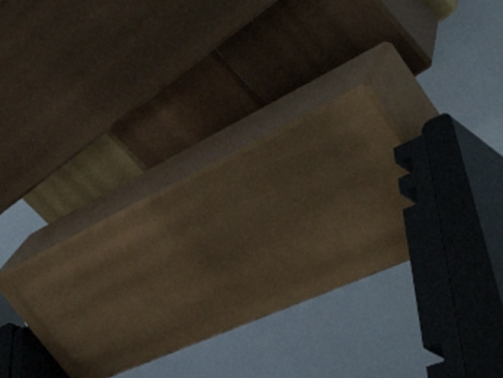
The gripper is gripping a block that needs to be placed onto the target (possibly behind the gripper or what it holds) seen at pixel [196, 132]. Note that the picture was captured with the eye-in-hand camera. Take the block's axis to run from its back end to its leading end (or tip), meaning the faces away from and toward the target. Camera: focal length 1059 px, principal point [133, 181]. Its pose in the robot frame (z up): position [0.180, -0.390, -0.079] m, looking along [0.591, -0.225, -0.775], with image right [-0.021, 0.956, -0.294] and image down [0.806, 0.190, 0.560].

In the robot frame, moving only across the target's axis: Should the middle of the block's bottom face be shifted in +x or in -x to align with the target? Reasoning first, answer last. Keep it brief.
Move right ≈ -8.8 mm, along [0.26, 0.97, 0.00]
Move away from the camera ≈ -4.8 mm, along [0.97, -0.26, 0.00]
x: -8.8 × 0.26 + -4.8 × 0.97 = -6.9 mm
Answer: -x

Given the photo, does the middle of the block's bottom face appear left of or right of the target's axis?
Right

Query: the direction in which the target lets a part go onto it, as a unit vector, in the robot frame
[0.00, 0.00, -1.00]

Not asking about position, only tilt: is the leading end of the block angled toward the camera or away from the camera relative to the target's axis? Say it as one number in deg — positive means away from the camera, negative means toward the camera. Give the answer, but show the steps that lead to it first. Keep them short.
Leading end at [230, 210]
10 mm back along its center line: [207, 249]
If it were straight, that would be at [214, 254]
The difference has a component of 1.1 px toward the camera
At about 5.7 px/mm, that's 1.1 / 5.7 = 0.2 mm
Its back end leans asin(0.2 / 10) = 1° that way, so its leading end points away from the camera
Answer: 1

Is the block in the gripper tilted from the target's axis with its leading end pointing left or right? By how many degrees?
Right, 6 deg

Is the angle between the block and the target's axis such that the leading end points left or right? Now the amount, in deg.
Right, 6 deg

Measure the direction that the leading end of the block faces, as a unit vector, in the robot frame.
[0.05, 0.10, -0.99]

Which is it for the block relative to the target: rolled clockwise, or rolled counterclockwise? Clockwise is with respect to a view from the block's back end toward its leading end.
Clockwise

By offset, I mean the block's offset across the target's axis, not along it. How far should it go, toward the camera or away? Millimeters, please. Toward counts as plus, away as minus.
+4.8 mm

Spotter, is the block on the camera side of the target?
No

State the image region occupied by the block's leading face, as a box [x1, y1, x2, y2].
[29, 37, 487, 338]

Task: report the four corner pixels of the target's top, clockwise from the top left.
[91, 116], [198, 33], [306, 149], [194, 220]

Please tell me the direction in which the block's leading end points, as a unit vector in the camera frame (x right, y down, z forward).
[0.39, -0.50, 0.77]

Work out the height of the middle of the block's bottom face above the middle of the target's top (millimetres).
7.4 mm

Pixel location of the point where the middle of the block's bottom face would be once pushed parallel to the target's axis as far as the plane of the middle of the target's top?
[242, 181]
